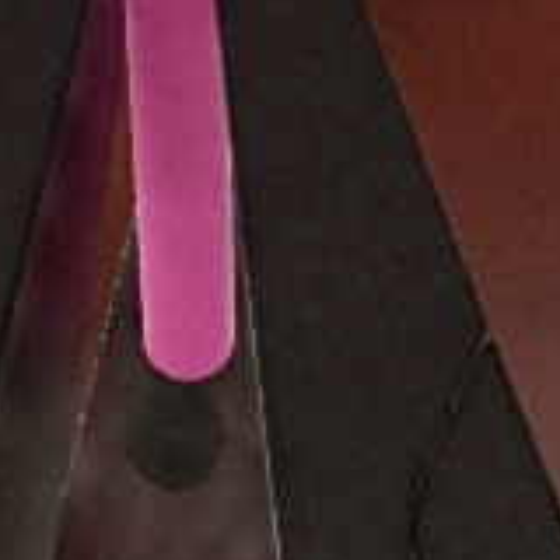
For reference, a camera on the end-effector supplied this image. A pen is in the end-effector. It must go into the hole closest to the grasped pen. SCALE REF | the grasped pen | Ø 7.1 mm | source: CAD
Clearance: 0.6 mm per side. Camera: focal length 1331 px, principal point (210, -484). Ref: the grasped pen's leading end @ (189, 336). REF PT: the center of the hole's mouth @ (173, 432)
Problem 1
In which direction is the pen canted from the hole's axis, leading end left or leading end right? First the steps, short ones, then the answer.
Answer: Leading end at (189, 336)
30 mm back along its center line: (177, 40)
If it were straight, that would be at (247, 102)
The difference has a component of 85.0 px left
At about 14.45 px/mm, that's 85.0 / 14.45 = 5.9 mm
Its tail end leans asin(5.9 / 30) = 11° that way, so its leading end points right
Final answer: Right
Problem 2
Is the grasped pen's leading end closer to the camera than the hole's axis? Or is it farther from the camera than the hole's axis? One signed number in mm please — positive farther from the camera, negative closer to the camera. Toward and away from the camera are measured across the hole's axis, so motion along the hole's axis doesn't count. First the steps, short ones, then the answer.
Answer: Leading end at (189, 336), hole at (173, 432)
Gap along the axis ≈ 9.5 mm
Pushed straight in, it lands at (174, 396)
Its miss has a component of 34.1 px farther from the camera
Scale that way ≈ 13.1 px/mm
Offset = 34.1 / 13.1 = 2.6 mm
Final answer: 2.6
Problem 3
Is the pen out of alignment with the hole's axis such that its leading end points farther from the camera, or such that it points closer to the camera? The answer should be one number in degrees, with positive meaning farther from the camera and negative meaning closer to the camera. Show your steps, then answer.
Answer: Leading end at (189, 336)
30 mm back along its center line: (177, 40)
If it were straight, that would be at (247, 102)
The difference has a component of 47.0 px farther from the camera
At about 12.38 px/mm, that's 47.0 / 12.38 = 3.8 mm
Its tail end leans asin(3.8 / 30) = 7° that way, so its leading end points closer to the camera
Final answer: -7
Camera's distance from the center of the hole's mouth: 13.2 cm
